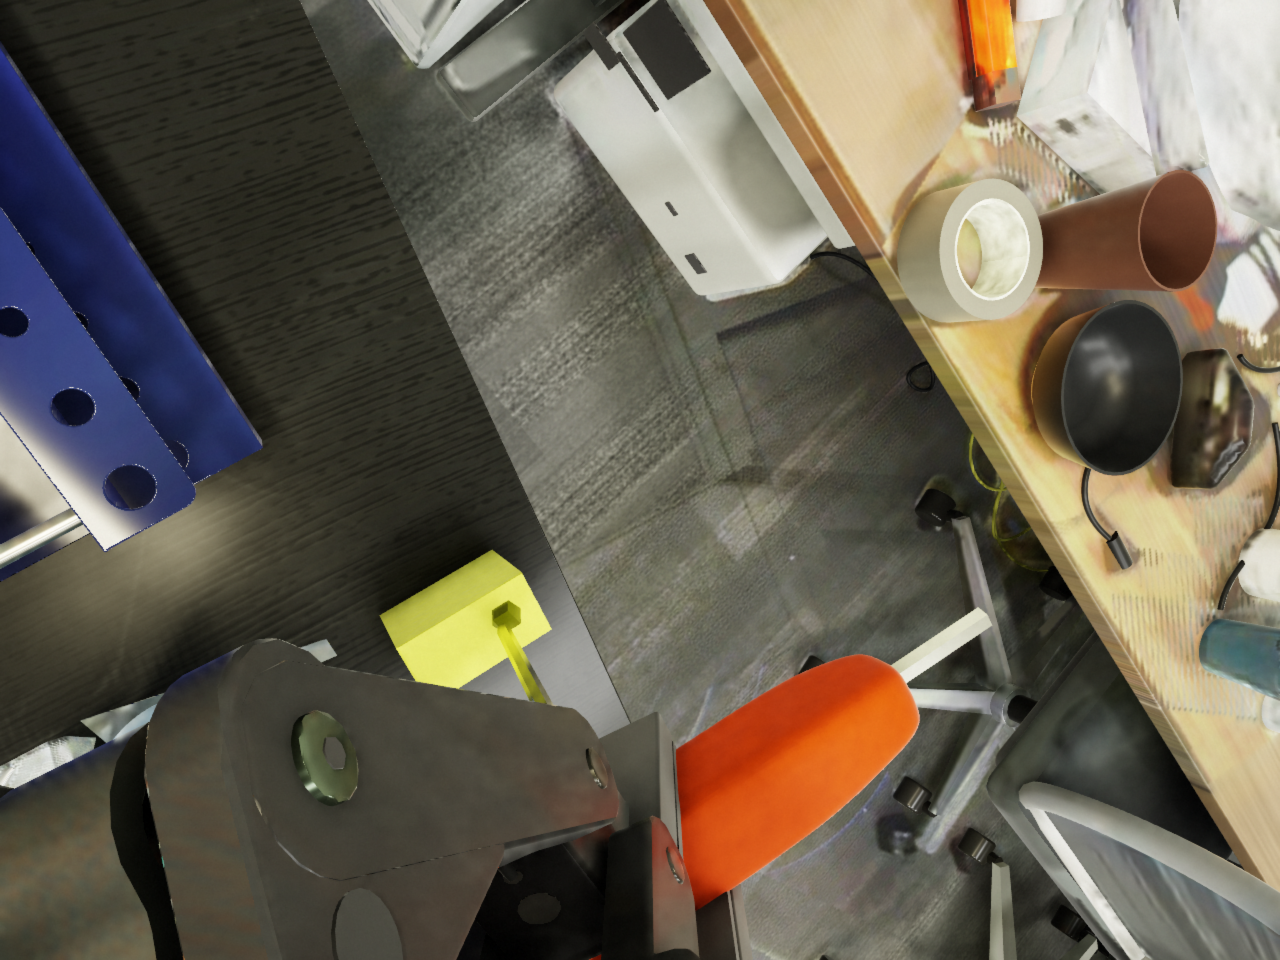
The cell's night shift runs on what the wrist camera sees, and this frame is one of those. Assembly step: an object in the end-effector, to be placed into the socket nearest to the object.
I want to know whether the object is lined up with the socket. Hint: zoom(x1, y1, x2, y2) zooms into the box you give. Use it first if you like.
zoom(470, 590, 570, 690)
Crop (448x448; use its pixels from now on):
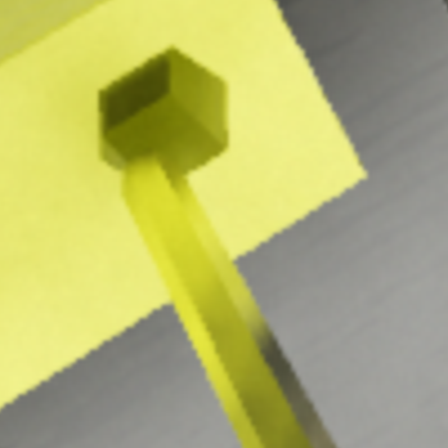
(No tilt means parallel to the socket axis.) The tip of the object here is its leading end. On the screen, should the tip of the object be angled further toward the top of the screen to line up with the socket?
Yes
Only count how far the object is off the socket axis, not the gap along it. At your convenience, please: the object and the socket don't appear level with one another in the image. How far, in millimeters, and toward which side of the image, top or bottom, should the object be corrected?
Toward the top, 3.9 mm
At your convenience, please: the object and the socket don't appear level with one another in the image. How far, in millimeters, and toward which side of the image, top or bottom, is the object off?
Toward the bottom, 3.9 mm
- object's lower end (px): (148, 177)
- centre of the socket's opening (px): (163, 120)
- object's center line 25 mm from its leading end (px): (205, 249)
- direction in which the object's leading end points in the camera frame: [-0.31, -0.03, 0.95]
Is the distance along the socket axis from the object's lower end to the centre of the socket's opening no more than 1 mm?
yes
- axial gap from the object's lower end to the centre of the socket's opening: 0.8 mm
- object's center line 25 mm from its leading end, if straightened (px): (244, 278)
